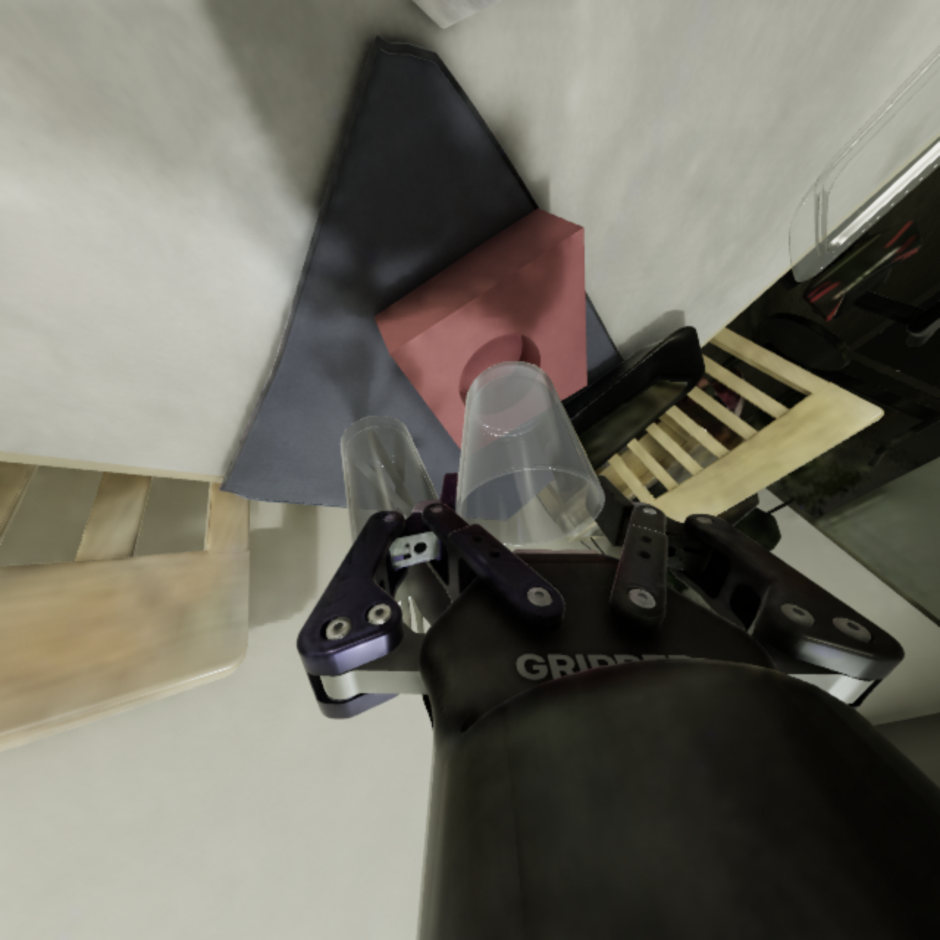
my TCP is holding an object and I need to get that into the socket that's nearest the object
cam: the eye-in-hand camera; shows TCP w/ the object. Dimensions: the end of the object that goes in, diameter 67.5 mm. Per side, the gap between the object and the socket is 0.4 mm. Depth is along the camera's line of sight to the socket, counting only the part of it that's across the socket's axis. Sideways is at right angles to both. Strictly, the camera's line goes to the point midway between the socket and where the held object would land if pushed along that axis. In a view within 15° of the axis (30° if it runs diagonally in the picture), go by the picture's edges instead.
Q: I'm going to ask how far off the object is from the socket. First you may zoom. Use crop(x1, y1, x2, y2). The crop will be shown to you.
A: crop(400, 260, 710, 570)
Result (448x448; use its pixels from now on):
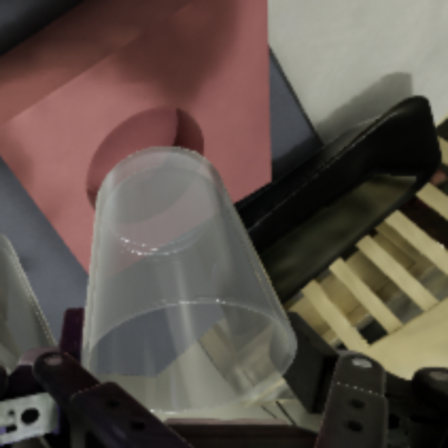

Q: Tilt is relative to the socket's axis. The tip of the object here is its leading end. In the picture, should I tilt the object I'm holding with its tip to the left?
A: Yes

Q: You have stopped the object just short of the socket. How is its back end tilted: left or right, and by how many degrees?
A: Left, 16.1°

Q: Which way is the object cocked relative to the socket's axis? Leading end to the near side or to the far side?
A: far side
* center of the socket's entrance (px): (146,171)
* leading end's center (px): (158,202)
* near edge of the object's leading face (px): (127,155)
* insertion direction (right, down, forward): [-0.38, -0.73, 0.57]
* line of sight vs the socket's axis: 44.0°
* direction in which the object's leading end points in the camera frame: [-0.01, -0.76, 0.64]
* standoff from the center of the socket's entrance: 19.2 mm
